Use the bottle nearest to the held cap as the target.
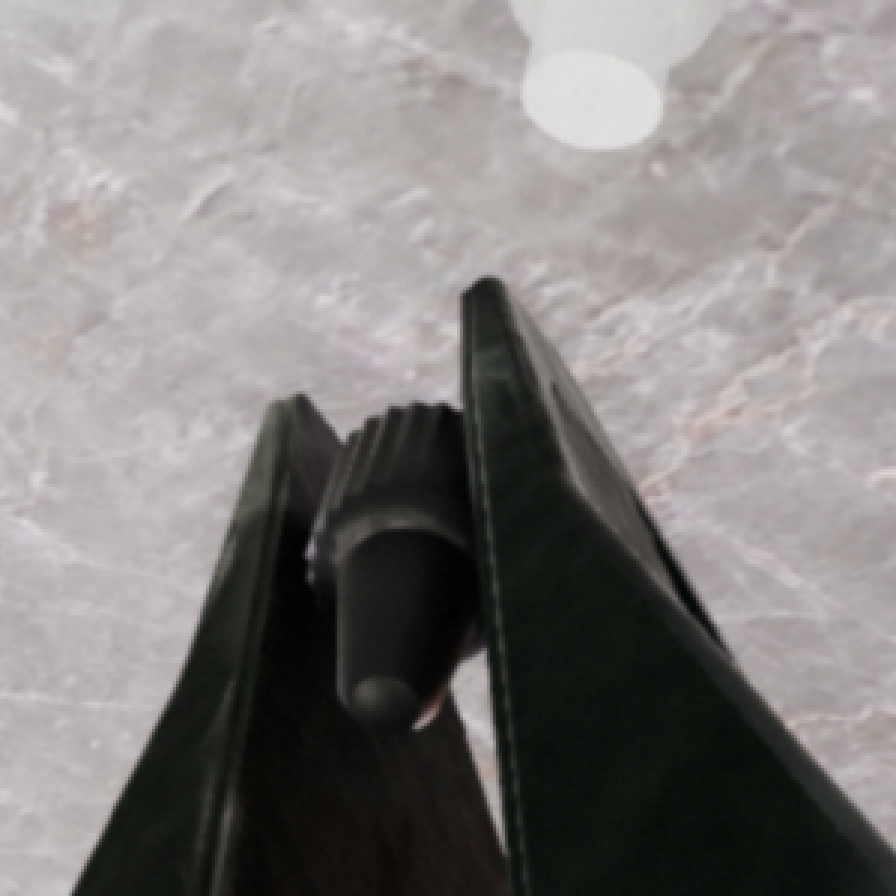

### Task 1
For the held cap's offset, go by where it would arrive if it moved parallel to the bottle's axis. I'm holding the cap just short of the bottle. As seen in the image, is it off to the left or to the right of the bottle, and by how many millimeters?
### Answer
To the left, 6.0 mm
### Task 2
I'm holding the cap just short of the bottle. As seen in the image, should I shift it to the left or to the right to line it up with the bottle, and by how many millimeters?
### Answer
To the right, 6.0 mm
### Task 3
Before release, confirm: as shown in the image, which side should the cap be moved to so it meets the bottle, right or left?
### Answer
Right
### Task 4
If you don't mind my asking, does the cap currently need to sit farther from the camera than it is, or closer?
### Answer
closer
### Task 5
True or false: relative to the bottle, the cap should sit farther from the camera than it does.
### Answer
False
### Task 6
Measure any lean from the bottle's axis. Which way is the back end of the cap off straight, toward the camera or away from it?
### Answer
Toward the camera, by 25°.
